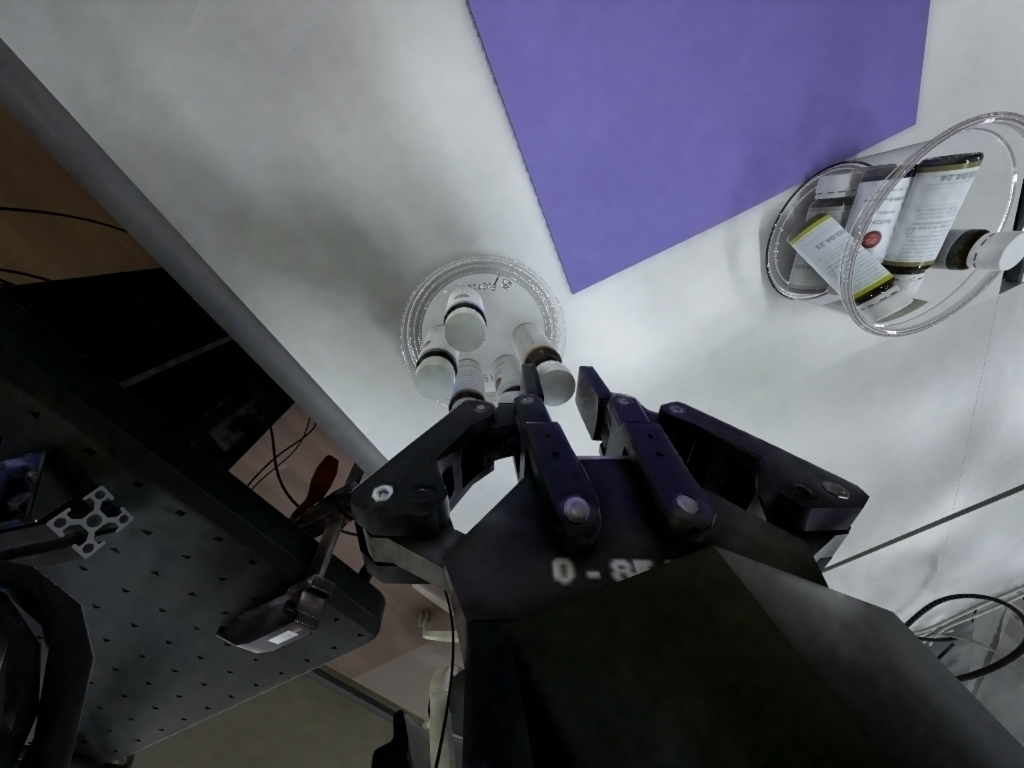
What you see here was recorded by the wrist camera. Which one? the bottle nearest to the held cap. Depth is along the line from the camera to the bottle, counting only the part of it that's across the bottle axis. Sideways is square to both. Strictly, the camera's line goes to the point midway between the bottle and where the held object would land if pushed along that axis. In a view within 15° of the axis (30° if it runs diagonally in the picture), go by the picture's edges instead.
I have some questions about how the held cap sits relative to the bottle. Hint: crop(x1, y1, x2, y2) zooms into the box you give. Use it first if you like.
crop(500, 320, 600, 420)
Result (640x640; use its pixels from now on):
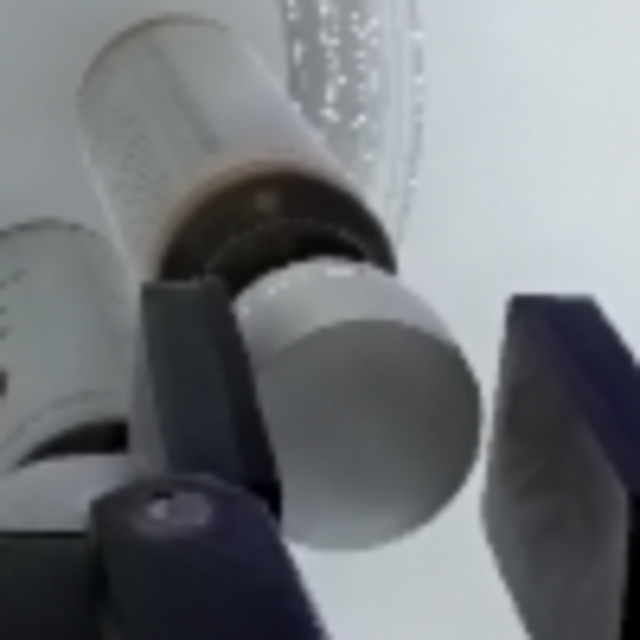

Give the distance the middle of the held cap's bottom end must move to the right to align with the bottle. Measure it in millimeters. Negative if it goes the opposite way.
0.1

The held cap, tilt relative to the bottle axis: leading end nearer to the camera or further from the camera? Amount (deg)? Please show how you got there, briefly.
Leading end at (318, 370)
10 mm back along its center line: (346, 420)
If it were straight, that would be at (347, 420)
The difference has a component of 0.1 px nearer to the camera
At about 10.69 px/mm, that's 0.1 / 10.69 = 0.0 mm
Its tail end leans asin(0.0 / 10) = 0° that way
So: 0 degrees
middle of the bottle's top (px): (298, 333)
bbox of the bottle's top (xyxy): [200, 240, 395, 422]
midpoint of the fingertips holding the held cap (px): (346, 394)
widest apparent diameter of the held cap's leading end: 242 px
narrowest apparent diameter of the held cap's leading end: 212 px
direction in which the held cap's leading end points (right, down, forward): [-0.12, -0.43, 0.90]
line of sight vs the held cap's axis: 28 degrees
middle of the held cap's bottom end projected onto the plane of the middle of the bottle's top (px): (287, 314)
